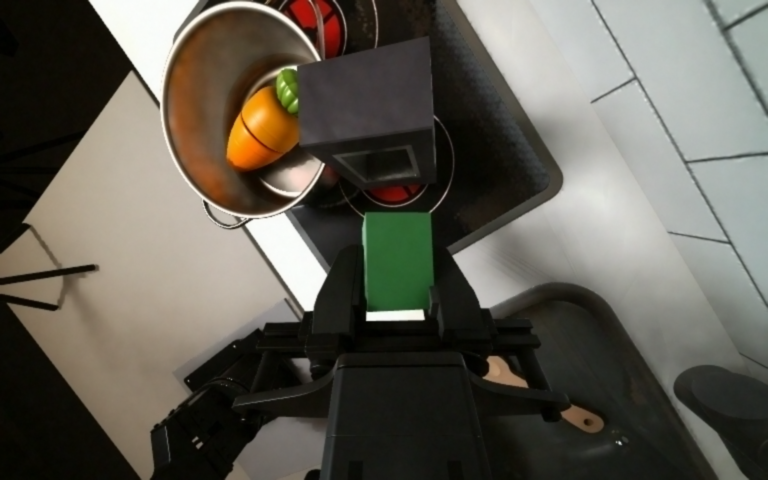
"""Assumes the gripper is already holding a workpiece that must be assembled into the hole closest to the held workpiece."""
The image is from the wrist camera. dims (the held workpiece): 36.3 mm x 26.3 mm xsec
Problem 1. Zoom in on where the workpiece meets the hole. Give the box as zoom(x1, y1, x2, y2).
zoom(200, 90, 470, 360)
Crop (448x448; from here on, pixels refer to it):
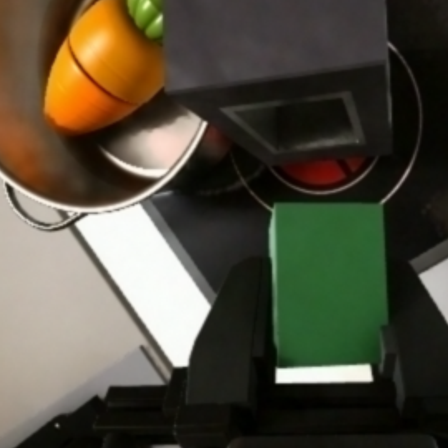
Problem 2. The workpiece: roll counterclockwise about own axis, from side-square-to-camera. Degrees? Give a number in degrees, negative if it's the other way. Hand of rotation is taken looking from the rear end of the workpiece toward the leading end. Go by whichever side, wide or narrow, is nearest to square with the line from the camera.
-9
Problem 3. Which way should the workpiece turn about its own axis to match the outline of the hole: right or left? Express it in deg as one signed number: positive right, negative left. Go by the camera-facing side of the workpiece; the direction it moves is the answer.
-20
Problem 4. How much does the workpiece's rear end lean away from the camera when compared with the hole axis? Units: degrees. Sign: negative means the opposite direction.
-5
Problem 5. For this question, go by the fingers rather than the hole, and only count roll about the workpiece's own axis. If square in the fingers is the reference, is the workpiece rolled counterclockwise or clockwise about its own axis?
Clockwise
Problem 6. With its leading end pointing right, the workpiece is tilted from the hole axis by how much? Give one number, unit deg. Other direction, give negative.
1
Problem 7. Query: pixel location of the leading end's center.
(318, 217)
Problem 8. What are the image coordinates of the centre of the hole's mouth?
(303, 129)
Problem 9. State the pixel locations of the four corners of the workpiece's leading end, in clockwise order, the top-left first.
(274, 202), (383, 203), (349, 227), (269, 228)
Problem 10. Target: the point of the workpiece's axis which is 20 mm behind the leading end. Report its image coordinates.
(320, 288)
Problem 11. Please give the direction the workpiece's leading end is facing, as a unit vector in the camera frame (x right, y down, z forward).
[-0.02, -0.99, 0.11]
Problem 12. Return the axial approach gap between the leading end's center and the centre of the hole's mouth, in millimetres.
25
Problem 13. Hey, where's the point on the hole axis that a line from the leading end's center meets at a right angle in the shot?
(307, 218)
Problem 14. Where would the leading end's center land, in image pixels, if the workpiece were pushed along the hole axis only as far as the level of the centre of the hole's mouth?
(314, 127)
